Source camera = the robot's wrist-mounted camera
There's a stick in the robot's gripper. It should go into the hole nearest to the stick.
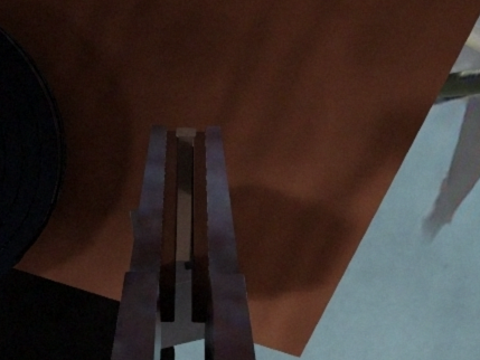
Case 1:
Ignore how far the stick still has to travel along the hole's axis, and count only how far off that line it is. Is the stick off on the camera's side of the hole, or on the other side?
the other side
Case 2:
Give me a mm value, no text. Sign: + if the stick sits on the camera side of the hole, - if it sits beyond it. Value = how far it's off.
-2
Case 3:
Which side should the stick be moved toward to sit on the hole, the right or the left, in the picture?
right
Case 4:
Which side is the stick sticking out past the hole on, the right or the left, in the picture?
left
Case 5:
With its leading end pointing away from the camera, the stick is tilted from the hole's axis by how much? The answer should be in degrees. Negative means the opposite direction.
9
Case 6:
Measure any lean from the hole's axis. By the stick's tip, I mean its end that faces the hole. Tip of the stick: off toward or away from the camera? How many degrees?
Away, 9°
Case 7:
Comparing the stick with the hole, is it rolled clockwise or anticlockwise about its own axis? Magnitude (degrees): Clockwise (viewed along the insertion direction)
13 degrees clockwise
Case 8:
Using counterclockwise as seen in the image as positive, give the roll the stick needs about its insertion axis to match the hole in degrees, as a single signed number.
13
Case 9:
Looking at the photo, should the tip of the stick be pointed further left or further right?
It should be pointed further right.
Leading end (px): (182, 257)
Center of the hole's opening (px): (192, 264)
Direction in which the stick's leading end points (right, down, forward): [-0.01, 0.60, 0.80]
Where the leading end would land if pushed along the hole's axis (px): (183, 261)
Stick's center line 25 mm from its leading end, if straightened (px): (172, 203)
